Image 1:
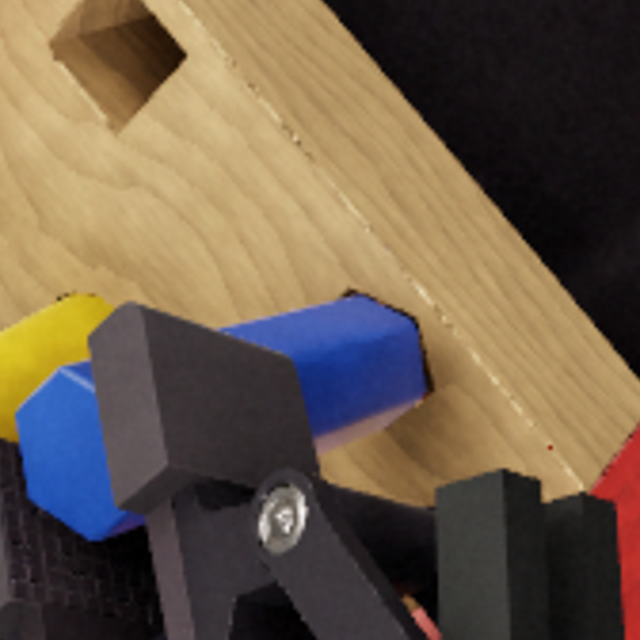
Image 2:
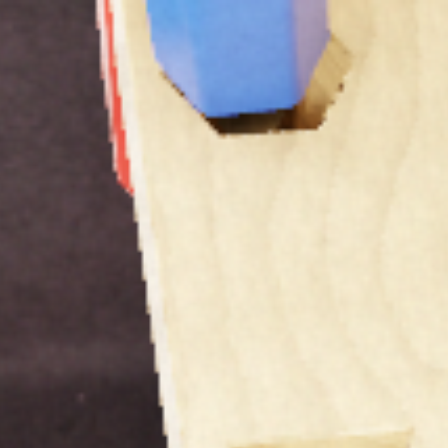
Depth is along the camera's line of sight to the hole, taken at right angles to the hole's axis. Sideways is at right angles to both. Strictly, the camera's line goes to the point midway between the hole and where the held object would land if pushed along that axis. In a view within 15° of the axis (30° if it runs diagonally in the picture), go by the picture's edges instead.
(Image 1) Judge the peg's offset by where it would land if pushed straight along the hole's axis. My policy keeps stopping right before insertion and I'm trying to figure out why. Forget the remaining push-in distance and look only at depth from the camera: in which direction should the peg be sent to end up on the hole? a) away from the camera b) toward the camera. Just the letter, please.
a
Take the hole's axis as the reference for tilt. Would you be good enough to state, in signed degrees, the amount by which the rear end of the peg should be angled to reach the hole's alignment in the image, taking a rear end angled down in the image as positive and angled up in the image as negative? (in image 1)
+11°
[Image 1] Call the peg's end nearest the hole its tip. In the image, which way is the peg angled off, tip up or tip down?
Tip down
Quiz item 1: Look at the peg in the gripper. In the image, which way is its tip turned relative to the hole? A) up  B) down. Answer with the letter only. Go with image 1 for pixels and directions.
B
